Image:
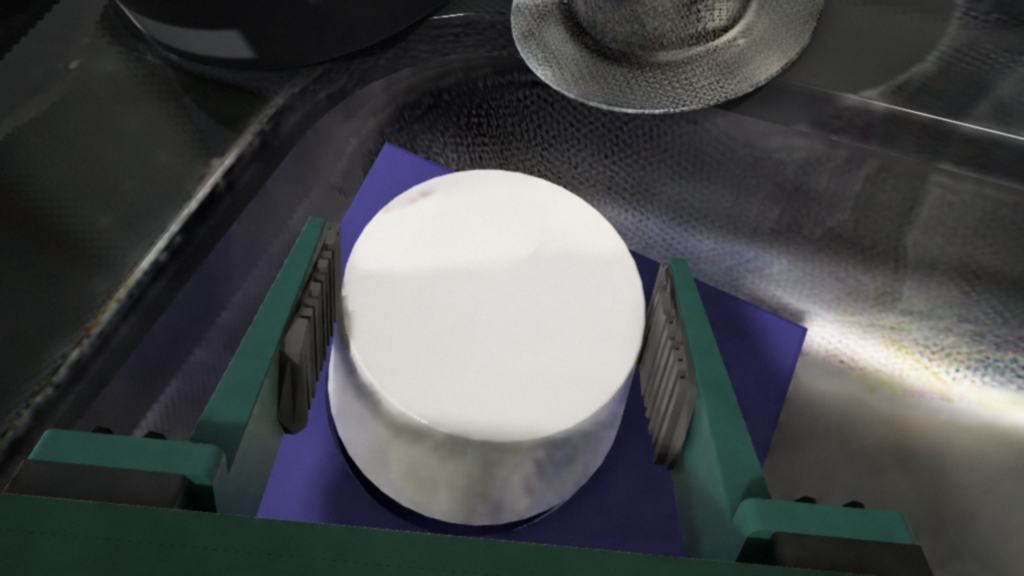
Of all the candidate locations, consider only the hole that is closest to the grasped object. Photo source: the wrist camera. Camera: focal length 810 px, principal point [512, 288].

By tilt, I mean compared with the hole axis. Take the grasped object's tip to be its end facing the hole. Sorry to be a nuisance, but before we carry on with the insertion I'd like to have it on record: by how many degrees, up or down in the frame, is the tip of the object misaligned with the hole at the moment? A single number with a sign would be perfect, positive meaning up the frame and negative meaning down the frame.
-10°

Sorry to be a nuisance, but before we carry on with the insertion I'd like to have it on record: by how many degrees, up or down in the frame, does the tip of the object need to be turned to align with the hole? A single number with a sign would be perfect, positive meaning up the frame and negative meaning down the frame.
+10°

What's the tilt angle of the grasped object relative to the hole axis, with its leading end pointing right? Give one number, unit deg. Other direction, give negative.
-1

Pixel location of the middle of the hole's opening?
[473, 384]

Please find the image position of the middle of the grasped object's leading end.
[479, 375]

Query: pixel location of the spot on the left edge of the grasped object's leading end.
[328, 371]

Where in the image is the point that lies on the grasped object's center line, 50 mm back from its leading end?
[496, 293]

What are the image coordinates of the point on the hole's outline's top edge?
[475, 248]

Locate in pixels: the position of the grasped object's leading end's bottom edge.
[479, 526]

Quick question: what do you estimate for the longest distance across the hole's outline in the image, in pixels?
291 px

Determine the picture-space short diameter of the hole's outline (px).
286 px

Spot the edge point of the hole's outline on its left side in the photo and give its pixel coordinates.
[325, 381]

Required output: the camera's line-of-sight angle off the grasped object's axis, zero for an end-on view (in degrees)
22°

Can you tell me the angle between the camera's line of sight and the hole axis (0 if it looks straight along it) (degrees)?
11°

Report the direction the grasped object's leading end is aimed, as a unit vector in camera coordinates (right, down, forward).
[-0.12, 0.46, 0.88]

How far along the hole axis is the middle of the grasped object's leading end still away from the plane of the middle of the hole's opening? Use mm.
Can't tell exactly when looking along the axis: probably 0 to 15 mm. A side view would settle it.

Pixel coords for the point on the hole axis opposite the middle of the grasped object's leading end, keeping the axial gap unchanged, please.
[475, 376]

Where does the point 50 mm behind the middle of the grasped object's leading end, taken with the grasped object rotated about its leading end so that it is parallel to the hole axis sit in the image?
[491, 329]

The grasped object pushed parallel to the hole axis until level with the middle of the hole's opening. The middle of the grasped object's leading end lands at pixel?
[476, 384]

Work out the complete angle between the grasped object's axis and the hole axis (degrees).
10°
